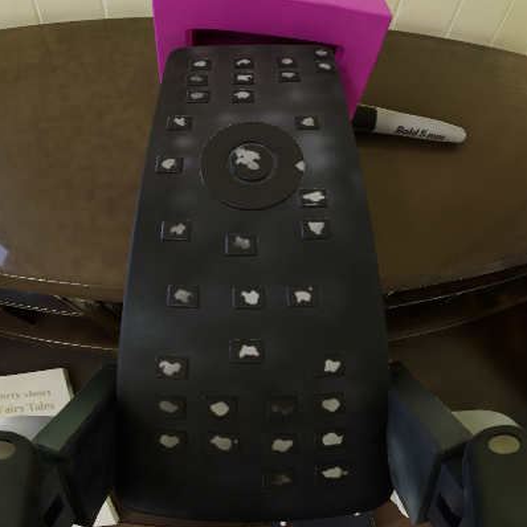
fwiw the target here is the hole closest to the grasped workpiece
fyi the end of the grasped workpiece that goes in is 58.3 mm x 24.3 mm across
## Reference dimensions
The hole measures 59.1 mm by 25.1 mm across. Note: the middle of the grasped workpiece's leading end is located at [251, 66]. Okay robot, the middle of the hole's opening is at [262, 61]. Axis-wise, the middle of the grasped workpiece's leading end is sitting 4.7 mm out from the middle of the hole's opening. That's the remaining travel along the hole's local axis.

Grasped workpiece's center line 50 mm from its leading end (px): [252, 186]
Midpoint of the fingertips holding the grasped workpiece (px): [253, 396]
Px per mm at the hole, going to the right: 2.6
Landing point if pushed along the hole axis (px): [252, 59]

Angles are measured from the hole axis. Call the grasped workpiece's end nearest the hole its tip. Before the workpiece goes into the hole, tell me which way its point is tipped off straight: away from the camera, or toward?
Toward

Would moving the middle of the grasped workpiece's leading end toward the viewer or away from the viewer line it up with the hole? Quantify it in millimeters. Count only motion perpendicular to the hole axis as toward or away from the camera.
Away, 1 mm

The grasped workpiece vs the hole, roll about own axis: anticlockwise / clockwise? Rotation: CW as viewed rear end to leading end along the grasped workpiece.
Anticlockwise

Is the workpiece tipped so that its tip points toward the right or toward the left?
Its tip points toward the left.

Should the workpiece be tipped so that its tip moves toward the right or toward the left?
Its tip should move toward the right.

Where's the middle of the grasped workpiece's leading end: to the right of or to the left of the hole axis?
Left

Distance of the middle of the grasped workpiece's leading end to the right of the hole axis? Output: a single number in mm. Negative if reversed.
-4
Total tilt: 6 degrees
